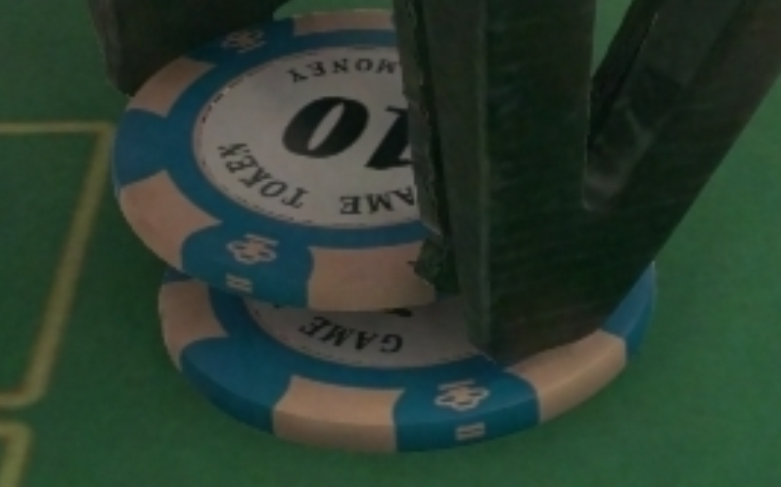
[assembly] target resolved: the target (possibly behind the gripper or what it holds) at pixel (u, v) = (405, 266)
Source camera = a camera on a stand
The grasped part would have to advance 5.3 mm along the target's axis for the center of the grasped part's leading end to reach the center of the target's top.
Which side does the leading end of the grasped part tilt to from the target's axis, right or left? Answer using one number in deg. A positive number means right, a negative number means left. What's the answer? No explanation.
-2
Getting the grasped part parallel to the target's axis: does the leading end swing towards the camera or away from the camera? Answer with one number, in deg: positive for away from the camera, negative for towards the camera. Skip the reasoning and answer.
-3
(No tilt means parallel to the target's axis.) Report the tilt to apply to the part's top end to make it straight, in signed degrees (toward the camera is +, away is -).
-3°
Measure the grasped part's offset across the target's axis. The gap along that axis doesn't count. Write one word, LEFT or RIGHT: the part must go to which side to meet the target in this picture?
RIGHT
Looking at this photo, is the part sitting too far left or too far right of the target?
It's sitting too far left.
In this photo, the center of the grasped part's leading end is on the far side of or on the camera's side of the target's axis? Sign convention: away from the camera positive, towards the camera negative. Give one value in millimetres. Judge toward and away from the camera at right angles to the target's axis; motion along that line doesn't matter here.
7.4
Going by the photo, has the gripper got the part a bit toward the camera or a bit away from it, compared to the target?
A bit away from the camera, 7.4 mm.
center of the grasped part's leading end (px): (356, 165)
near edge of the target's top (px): (418, 418)
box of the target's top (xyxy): [158, 139, 653, 417]
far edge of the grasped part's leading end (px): (349, 37)
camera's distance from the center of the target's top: 20.5 cm
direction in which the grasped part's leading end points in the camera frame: [0.04, 0.86, 0.50]
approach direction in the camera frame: [0.08, 0.89, 0.45]
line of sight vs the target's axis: 56°
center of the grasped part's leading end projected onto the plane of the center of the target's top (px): (360, 219)
